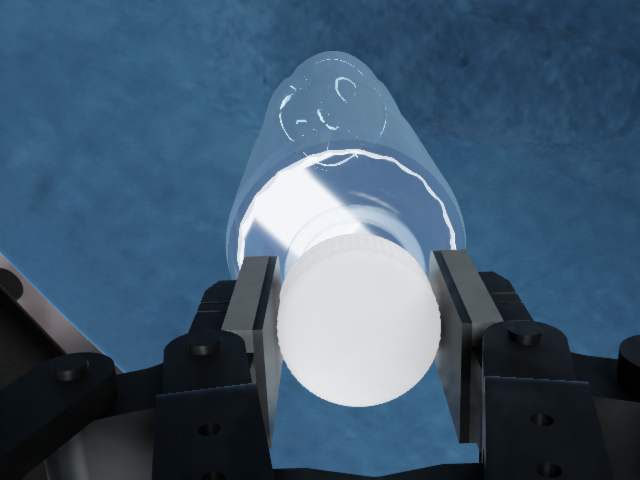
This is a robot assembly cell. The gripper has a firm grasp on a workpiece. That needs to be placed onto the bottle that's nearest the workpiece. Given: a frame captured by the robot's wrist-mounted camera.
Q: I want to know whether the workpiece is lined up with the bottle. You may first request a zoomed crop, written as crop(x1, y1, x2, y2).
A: crop(230, 130, 560, 460)
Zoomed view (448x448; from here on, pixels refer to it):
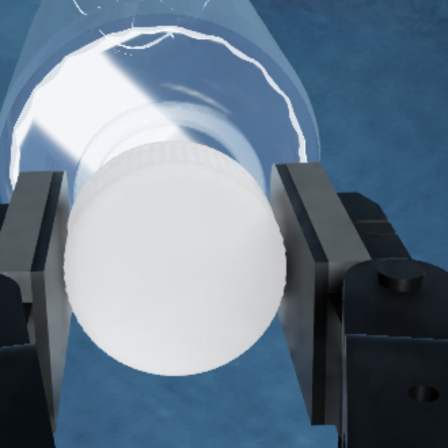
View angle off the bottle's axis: 22°

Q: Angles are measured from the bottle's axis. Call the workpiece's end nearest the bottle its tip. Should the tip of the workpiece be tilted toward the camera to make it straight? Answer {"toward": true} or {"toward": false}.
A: {"toward": true}

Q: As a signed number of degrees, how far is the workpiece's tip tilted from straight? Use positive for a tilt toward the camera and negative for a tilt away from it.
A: -9°
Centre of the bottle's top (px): [169, 200]
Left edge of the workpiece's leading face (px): [66, 254]

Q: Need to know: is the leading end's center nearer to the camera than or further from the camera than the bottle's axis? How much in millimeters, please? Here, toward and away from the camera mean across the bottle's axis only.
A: Further, 2 mm

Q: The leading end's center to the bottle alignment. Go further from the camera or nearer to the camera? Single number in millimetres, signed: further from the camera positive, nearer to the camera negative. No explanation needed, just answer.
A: -2

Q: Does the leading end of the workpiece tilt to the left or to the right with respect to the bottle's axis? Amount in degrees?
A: Left, 1°
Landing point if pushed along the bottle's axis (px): [167, 211]
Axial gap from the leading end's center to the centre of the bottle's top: 13 mm
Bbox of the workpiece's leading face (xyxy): [66, 140, 276, 344]
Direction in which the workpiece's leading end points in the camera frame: [0.00, -0.18, 0.98]
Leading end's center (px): [171, 244]
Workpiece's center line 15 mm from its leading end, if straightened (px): [175, 289]
